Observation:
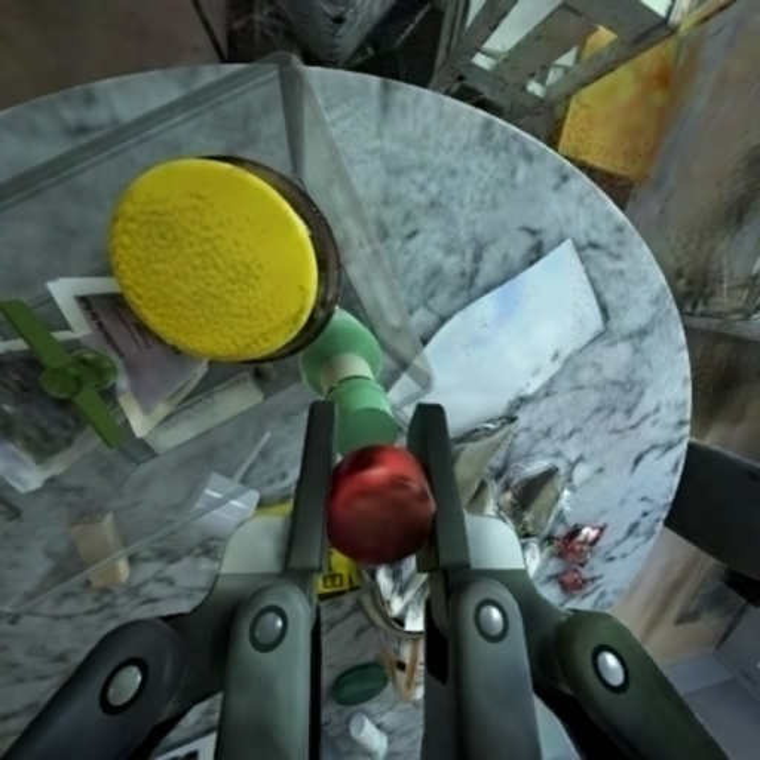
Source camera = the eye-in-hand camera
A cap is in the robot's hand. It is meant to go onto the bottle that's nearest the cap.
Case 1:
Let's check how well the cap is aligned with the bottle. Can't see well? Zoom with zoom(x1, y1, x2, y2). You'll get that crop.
zoom(270, 340, 500, 570)
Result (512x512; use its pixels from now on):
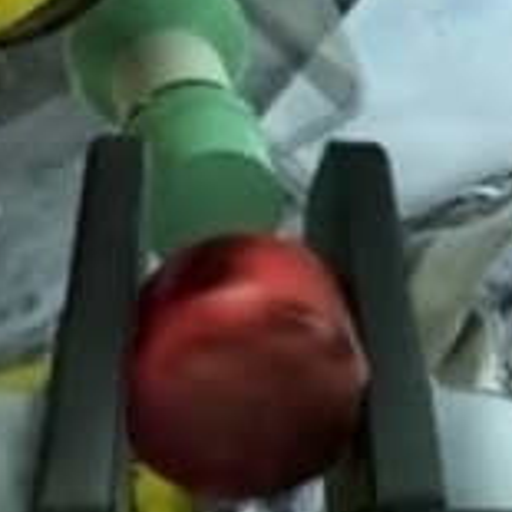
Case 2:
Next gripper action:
Swing the cap's rear end 10° right and 3° farther from the camera, pivoting on its leading end. Shift the cap 1.5 mm right and 1.9 mm farther from the camera. Then guide it straight on.
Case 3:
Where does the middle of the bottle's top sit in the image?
(215, 216)
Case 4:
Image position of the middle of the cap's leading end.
(239, 321)
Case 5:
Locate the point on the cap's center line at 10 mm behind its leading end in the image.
(242, 391)
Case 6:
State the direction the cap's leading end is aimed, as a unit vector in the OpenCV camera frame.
[-0.04, -0.35, 0.94]
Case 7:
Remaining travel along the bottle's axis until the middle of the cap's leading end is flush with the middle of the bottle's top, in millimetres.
24.9 mm
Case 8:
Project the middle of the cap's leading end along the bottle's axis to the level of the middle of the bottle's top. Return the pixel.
(202, 209)
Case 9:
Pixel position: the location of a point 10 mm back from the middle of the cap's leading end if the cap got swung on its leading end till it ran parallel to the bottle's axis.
(261, 389)
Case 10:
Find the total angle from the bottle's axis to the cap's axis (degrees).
11°
